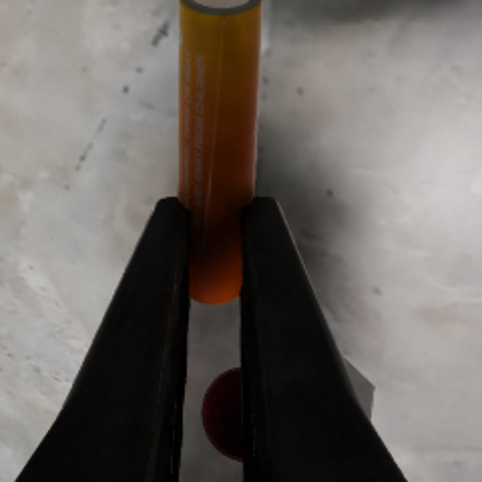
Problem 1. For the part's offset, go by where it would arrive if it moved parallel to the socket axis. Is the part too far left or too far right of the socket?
left
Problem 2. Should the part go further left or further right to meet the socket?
right
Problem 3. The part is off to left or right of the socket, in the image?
Left
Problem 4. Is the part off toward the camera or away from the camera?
away from the camera
